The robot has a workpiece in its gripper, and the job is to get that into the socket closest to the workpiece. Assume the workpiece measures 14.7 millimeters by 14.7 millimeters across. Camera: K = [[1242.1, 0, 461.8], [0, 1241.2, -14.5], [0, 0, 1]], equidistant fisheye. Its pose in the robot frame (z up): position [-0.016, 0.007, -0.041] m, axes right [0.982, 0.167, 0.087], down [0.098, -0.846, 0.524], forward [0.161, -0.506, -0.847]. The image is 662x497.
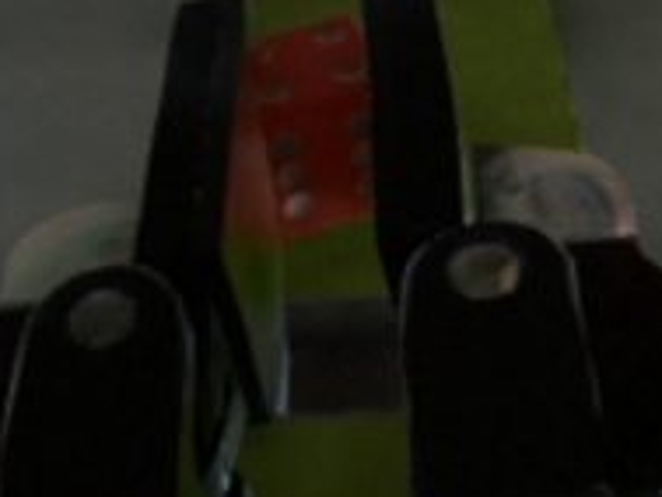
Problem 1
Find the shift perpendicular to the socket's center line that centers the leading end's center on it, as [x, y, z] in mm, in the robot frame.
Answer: [0.4, 0.1, -0.3]
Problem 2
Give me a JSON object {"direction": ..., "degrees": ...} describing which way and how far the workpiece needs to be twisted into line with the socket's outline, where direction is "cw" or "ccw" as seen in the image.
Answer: {"direction": "cw", "degrees": 15.6}
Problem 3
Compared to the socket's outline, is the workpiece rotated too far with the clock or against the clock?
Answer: against
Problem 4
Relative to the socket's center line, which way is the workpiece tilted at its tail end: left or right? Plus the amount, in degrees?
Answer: 3.5° left
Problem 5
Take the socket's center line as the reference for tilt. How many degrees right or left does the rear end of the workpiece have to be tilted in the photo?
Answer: 3.5° right.
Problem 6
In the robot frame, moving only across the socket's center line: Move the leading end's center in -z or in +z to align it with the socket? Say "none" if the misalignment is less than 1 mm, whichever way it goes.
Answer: none
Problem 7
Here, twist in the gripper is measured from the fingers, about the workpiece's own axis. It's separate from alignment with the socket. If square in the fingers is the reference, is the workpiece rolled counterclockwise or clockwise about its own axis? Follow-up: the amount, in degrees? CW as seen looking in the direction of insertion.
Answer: 15.0° counterclockwise
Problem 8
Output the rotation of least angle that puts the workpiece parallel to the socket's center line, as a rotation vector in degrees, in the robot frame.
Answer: [2, 0, -4]
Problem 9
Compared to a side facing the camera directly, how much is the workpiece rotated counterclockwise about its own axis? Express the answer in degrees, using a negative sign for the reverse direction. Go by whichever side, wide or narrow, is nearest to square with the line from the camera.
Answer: 7.4
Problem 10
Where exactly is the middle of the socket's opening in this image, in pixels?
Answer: (350, 353)
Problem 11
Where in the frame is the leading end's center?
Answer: (323, 182)
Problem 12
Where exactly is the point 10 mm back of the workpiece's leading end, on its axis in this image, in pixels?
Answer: (306, 103)
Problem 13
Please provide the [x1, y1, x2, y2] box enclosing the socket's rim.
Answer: [274, 295, 429, 414]
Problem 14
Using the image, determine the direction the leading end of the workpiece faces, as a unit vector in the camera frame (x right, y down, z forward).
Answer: [0.10, 0.86, 0.50]
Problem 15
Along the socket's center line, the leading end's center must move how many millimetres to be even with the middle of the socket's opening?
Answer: 26.8 mm
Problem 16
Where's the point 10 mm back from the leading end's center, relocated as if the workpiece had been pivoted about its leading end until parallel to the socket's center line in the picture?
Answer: (313, 105)
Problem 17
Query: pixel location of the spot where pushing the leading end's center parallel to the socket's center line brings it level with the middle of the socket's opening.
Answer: (347, 355)
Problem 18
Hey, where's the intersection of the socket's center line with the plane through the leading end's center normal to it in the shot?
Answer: (326, 180)
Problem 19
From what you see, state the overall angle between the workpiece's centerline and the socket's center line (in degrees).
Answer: 4.3
